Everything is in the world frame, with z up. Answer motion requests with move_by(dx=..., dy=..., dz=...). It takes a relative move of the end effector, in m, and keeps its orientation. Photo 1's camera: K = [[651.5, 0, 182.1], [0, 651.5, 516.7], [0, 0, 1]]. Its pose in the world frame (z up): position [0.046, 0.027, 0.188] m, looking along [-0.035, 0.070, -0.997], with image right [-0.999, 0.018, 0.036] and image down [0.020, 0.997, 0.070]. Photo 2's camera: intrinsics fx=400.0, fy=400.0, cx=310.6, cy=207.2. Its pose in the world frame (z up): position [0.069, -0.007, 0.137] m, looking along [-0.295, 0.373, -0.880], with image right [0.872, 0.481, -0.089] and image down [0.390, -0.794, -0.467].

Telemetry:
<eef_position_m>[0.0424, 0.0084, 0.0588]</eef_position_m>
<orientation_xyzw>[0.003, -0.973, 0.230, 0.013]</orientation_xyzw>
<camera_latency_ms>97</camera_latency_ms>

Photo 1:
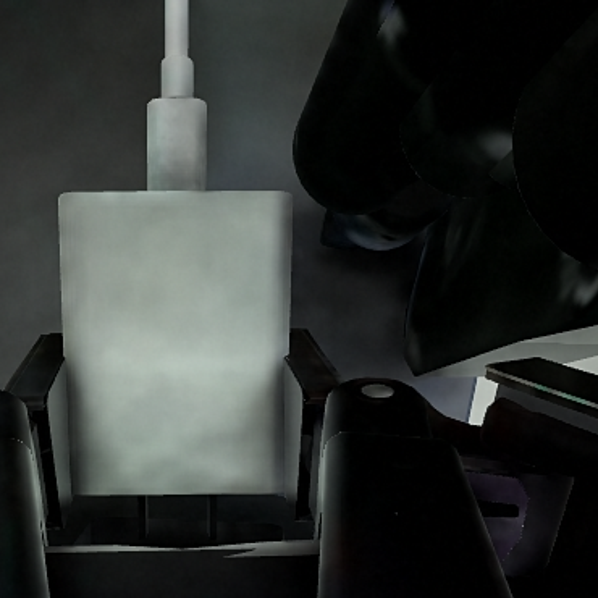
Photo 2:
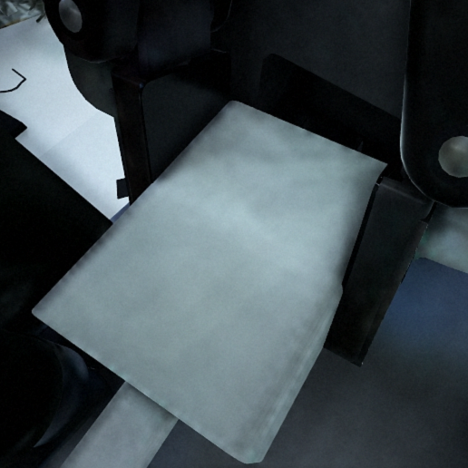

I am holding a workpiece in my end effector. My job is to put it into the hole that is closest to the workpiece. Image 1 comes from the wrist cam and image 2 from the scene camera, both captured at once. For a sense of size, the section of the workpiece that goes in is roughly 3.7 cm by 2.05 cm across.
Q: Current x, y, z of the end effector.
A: [0.0424, 0.0084, 0.0588]
